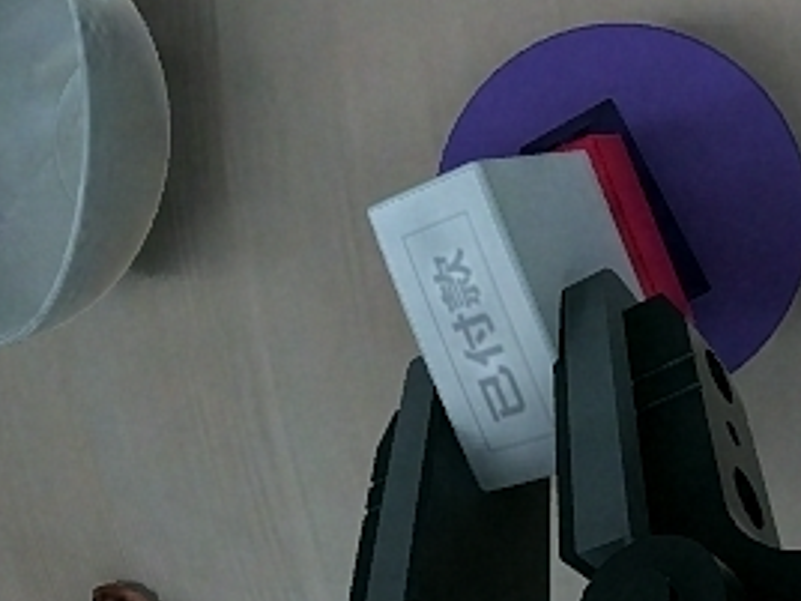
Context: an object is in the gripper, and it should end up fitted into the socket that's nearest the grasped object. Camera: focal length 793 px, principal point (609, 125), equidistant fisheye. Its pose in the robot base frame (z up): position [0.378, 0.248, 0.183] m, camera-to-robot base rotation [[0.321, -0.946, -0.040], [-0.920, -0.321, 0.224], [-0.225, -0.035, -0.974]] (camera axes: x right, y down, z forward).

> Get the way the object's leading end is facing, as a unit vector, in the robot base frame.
[0.03, 0.02, -1.00]
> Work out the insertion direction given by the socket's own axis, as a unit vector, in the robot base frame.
[0.00, 0.00, -1.00]
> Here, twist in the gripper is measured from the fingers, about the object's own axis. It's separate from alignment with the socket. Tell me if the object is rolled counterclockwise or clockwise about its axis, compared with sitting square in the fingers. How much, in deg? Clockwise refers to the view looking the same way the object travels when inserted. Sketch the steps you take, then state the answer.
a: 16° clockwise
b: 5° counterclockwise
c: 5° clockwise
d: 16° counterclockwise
Across its leading end, its midline runs from (575, 151) to (650, 341)
Square in the fingers, that would run from (566, 155) to (659, 337)
So it's rolled about 5° clockwise
Answer: c
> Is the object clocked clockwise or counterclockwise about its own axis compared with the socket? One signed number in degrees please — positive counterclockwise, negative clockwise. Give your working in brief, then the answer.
Across its leading end, its midline runs from (575, 151) to (650, 341)
Matched to the socket, that would run from (565, 155) to (660, 337)
So it's rolled about 6° clockwise
Answer: -6
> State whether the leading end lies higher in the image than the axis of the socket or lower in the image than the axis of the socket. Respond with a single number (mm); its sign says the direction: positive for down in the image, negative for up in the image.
4.9
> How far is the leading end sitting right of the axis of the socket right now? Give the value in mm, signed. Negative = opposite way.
0.8
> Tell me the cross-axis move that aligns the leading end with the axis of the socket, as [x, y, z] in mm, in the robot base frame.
[4.4, 2.4, 0.0]
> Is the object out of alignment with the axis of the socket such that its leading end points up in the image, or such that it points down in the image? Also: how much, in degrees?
Up, 2°
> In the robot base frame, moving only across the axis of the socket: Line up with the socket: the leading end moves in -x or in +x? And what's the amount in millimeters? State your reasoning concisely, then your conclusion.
Move right ≈ -0.8 mm, along [0.33, -0.94, 0.00]
Move down in the image ≈ -4.9 mm, along [-0.94, -0.33, 0.00]
x: -0.8 × 0.33 + -4.9 × -0.94 = 4.3 mm
Answer: +x, 4.3 mm
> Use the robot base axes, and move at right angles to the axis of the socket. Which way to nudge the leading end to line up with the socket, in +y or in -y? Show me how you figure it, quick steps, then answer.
Move right ≈ -0.8 mm, along [0.33, -0.94, 0.00]
Move down in the image ≈ -4.9 mm, along [-0.94, -0.33, 0.00]
y: -0.8 × -0.94 + -4.9 × -0.33 = 2.4 mm
Answer: +y
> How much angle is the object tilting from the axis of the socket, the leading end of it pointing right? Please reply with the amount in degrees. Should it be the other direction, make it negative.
0
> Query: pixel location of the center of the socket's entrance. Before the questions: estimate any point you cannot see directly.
(612, 218)
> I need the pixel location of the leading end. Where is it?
(612, 246)
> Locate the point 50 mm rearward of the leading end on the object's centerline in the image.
(525, 304)
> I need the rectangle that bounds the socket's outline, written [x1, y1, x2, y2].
[516, 96, 712, 338]
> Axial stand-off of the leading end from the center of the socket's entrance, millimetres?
Unclear when looking along the axis: probably 0 to 6 mm. A look from the side would help.
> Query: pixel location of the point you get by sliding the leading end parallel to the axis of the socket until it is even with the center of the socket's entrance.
(616, 245)
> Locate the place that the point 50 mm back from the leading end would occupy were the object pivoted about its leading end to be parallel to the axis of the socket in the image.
(523, 292)
